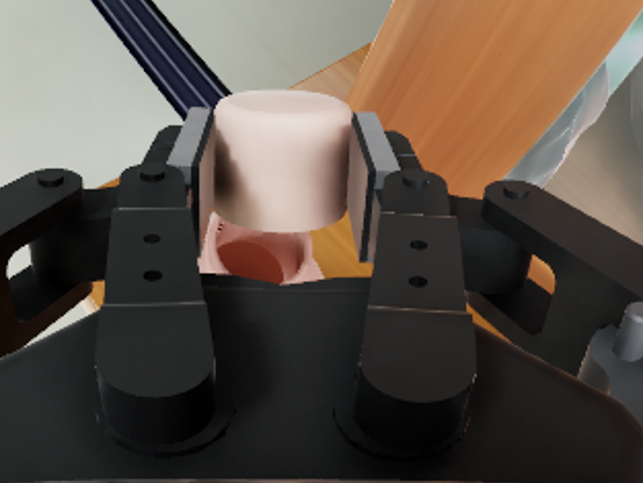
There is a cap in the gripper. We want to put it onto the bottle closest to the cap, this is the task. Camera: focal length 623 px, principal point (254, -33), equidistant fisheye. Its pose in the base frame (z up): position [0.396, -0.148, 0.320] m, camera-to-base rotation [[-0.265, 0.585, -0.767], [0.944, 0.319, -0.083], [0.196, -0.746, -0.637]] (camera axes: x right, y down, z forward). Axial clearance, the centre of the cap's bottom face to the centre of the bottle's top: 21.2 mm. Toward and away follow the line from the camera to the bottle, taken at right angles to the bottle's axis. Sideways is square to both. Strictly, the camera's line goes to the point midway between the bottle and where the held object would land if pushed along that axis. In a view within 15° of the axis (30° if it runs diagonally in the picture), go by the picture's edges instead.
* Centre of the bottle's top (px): (261, 244)
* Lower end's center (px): (279, 206)
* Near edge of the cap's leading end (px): (247, 228)
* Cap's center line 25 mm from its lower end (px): (283, 111)
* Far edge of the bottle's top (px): (282, 204)
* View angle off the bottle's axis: 27°
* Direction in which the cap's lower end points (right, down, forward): [-0.03, 1.00, -0.01]
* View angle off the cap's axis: 68°
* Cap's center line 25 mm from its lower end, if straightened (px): (305, 155)
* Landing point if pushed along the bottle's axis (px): (262, 239)
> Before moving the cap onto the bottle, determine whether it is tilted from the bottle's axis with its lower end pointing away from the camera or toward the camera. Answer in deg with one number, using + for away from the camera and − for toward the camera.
-36
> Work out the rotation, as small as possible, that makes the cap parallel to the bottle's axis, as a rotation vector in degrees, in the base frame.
[-18, 37, 0]
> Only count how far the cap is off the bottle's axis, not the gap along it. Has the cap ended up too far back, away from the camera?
Yes
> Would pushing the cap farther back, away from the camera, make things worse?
Yes
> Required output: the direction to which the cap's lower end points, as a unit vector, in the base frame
[0.60, 0.29, -0.75]
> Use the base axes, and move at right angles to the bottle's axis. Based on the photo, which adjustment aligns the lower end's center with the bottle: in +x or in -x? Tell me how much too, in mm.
+x, 1.5 mm
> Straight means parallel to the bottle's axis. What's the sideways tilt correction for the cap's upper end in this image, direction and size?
Right, 23°
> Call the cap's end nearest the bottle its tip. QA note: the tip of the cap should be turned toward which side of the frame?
Left
